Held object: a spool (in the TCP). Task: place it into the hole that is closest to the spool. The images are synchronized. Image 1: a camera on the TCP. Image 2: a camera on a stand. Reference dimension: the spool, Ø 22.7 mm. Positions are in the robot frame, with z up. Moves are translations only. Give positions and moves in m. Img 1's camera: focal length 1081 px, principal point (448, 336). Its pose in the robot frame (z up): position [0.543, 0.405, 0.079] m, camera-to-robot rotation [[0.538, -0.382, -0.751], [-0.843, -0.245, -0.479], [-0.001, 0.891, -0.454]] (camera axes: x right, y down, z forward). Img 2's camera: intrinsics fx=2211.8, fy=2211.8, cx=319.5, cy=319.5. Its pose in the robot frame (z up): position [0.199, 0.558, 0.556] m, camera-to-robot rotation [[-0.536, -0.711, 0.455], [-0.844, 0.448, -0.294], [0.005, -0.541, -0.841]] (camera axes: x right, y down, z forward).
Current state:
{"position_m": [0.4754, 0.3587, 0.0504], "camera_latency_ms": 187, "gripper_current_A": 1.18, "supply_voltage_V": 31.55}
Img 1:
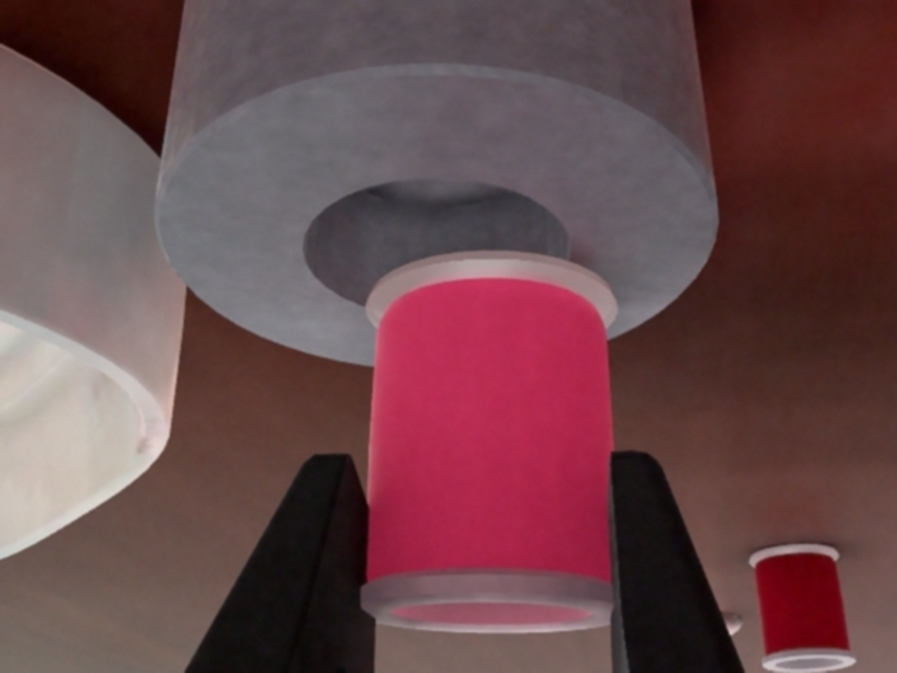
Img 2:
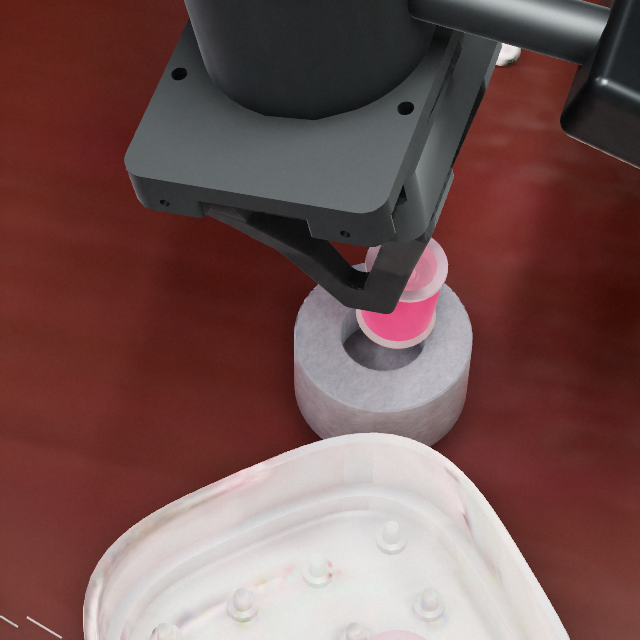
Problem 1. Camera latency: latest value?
187 ms

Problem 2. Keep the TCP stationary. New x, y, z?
[0.4754, 0.3587, 0.0504]
